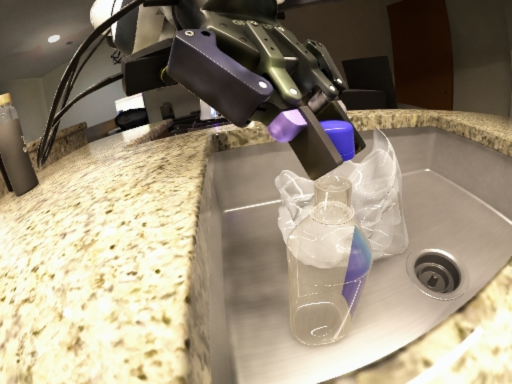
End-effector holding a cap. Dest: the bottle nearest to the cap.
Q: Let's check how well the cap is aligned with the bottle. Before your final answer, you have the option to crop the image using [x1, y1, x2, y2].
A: [260, 100, 380, 220]
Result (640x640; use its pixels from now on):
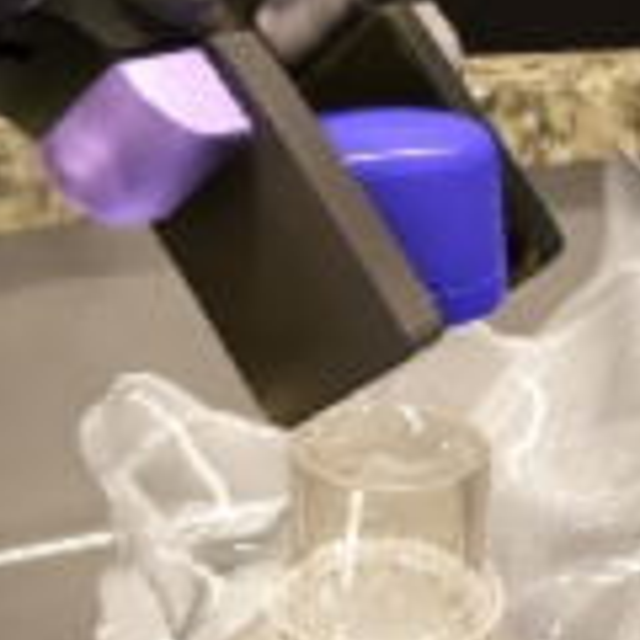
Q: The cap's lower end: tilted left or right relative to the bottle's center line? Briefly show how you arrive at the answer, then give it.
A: Lower end at (377, 294)
10 mm back along its center line: (372, 210)
If it were straight, that would be at (376, 211)
The difference has a component of 3.3 px left
At about 8.75 px/mm, that's 3.3 / 8.75 = 0.4 mm
Its rear end leans asin(0.4 / 10) = 2° that way, so its lower end points right
=> right
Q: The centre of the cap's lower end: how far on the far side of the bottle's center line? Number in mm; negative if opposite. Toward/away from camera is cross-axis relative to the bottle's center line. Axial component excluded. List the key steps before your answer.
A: Lower end at (377, 294), bottle at (389, 443)
Gap along the axis ≈ 18.3 mm
Pushed straight on, it lands at (375, 437)
Its miss has a component of 5.0 px to the far side
Scale that way ≈ 3.59 px/mm
Offset = 5.0 / 3.59 = 1.4 mm
=> 1.4
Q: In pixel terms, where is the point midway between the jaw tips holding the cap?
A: (440, 338)
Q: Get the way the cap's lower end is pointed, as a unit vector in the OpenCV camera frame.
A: [0.16, 0.89, 0.42]
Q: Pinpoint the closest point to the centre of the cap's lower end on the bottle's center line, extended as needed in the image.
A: (391, 299)
